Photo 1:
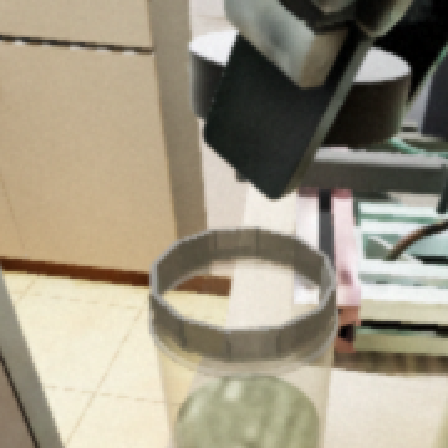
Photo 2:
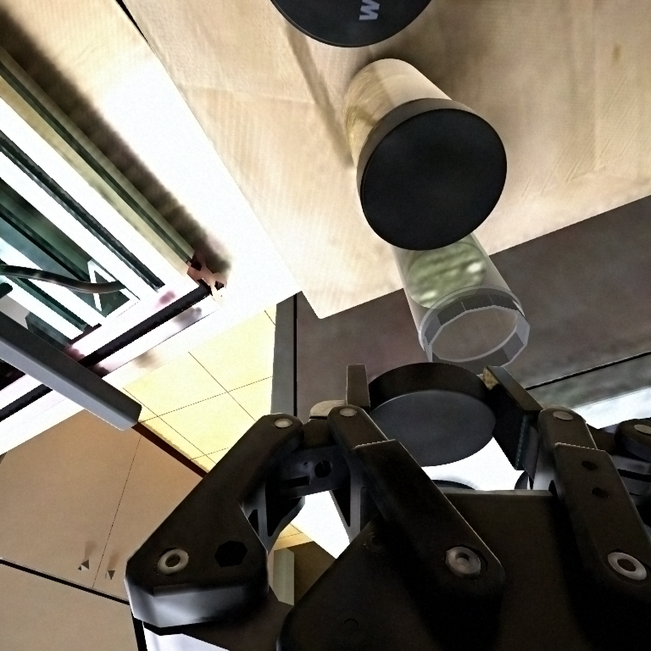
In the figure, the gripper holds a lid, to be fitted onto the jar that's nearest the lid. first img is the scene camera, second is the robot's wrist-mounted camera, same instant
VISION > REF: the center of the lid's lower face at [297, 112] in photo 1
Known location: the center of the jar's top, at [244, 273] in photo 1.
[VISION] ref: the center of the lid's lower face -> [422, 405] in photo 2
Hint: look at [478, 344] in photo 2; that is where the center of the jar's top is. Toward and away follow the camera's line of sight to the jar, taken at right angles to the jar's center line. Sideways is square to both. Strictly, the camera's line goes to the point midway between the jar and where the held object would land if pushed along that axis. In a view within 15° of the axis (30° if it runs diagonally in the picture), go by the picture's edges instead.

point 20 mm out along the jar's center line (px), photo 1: [242, 193]
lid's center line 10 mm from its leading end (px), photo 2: [426, 427]
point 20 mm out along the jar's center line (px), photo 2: [494, 379]
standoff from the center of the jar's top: 27.0 mm
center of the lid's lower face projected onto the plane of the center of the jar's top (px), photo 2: [408, 356]
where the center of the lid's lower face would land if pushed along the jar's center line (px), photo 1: [293, 216]
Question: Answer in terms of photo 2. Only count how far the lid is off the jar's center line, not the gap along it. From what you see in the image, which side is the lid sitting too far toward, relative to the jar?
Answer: The left
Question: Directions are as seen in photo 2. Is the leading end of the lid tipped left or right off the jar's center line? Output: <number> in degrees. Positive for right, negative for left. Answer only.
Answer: +5
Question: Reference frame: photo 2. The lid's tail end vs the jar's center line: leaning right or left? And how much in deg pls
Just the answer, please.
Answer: left, 5°
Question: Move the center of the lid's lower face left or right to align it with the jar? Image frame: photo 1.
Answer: left
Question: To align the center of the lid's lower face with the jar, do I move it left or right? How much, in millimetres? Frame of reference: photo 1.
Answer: left, 12.1 mm
